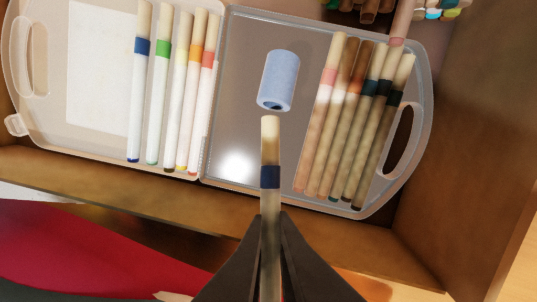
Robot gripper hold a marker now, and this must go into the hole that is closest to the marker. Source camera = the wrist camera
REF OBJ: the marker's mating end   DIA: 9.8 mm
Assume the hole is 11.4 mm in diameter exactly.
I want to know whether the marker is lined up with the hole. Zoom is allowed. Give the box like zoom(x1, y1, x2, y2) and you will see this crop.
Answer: zoom(220, 90, 320, 190)
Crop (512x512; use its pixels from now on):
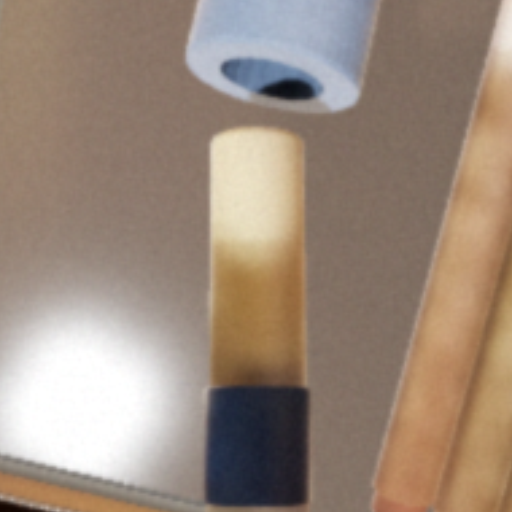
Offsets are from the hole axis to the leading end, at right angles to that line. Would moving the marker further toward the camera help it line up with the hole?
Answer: No
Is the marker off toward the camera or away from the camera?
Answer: toward the camera
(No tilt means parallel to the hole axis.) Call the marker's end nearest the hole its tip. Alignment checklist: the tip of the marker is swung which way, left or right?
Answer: left
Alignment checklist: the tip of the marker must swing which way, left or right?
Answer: right
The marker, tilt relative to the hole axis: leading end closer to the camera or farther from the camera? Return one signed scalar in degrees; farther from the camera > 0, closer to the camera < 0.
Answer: -1
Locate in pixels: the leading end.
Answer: (257,136)
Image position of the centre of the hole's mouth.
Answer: (271,79)
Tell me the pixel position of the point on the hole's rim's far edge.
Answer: (268,96)
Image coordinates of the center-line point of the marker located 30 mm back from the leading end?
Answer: (257,424)
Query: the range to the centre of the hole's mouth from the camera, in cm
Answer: 12.2 cm
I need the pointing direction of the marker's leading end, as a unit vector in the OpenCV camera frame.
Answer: [0.00, -1.00, 0.10]
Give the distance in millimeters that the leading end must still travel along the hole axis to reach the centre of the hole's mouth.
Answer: 7.3 mm
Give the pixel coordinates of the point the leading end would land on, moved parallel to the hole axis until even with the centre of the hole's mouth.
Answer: (272,70)
